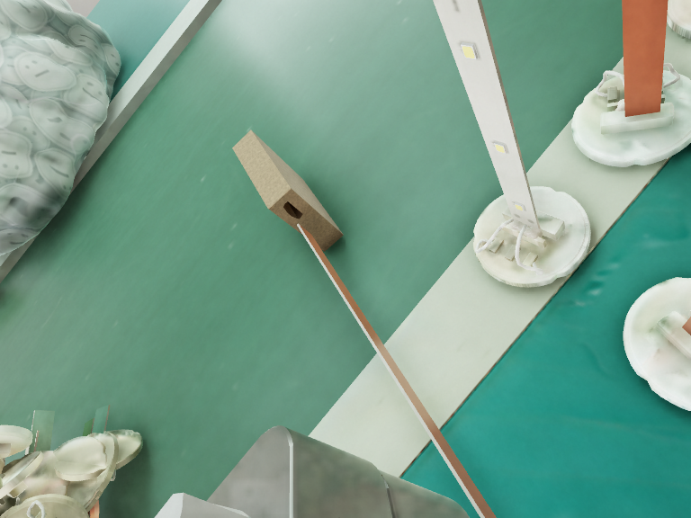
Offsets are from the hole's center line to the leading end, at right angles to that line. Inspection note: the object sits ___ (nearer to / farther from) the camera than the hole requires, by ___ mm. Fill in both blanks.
Farther from, 3.1 mm

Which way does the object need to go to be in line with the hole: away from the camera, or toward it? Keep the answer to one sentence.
It needs to go toward the camera.

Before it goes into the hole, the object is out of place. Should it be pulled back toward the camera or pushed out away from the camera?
Pulled back

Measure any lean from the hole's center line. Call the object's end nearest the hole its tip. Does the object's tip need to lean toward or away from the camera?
It needs to lean toward the camera.

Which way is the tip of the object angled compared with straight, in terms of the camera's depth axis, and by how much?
Away from the camera, 4.7°
